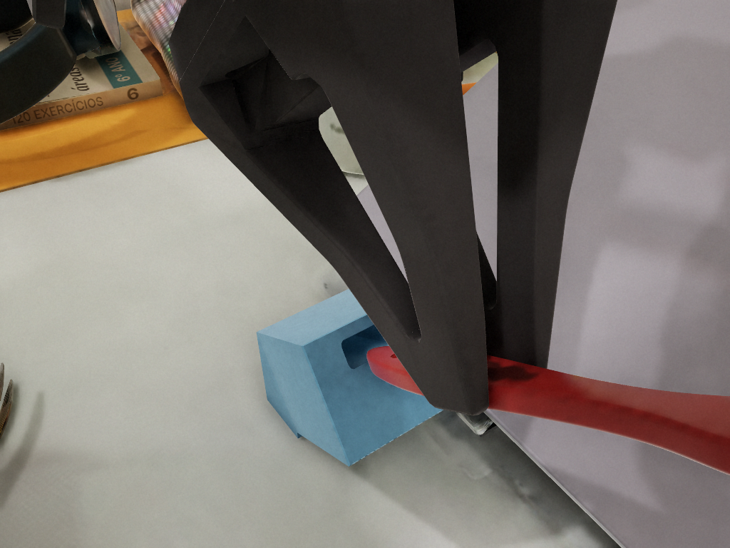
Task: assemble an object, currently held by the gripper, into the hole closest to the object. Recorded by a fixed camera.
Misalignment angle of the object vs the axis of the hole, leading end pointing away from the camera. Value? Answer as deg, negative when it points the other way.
-0.5
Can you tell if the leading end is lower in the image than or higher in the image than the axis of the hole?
lower
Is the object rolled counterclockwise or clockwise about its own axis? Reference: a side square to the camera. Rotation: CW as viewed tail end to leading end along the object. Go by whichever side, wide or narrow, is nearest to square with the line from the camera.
counterclockwise
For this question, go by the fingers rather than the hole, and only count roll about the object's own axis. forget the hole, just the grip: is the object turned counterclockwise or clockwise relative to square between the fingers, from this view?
counterclockwise
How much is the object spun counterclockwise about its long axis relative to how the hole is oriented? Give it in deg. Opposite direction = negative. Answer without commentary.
-1.8
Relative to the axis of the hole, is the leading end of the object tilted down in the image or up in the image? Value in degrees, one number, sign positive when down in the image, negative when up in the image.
1.8
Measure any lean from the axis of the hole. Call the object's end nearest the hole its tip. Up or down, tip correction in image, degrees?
Up 1.8°
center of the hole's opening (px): (371, 342)
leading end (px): (373, 358)
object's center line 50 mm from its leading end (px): (505, 385)
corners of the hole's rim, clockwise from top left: (339, 342), (391, 315), (401, 343), (350, 370)
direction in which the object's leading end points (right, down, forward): [-0.45, 0.02, 0.89]
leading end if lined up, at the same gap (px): (375, 343)
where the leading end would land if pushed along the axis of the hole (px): (368, 357)
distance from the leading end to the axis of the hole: 3.5 mm
